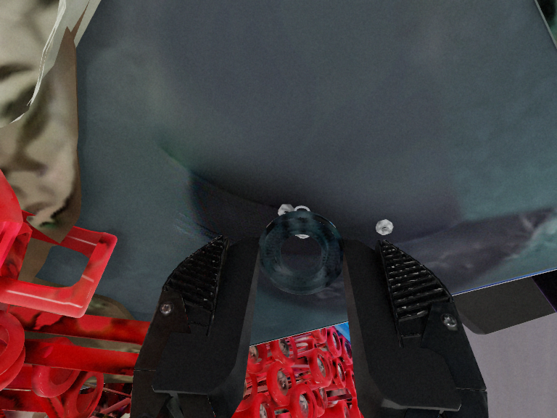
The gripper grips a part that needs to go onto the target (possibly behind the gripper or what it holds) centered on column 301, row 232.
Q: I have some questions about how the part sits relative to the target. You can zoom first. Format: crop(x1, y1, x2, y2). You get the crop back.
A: crop(230, 200, 360, 330)
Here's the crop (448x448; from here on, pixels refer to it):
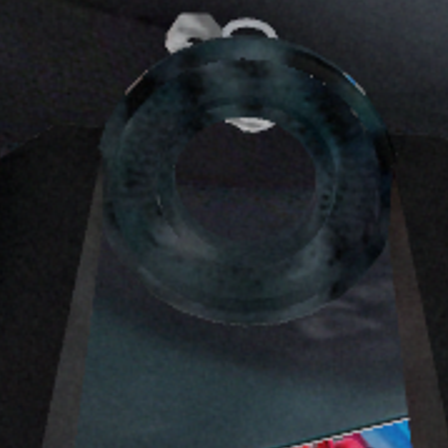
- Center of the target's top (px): (248, 111)
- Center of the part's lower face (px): (245, 175)
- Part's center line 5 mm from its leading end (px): (244, 187)
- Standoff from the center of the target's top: 15.1 mm
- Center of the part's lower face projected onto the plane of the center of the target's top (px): (245, 110)

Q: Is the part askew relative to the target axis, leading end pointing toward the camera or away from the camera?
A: Away

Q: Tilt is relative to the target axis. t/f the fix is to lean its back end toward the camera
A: false
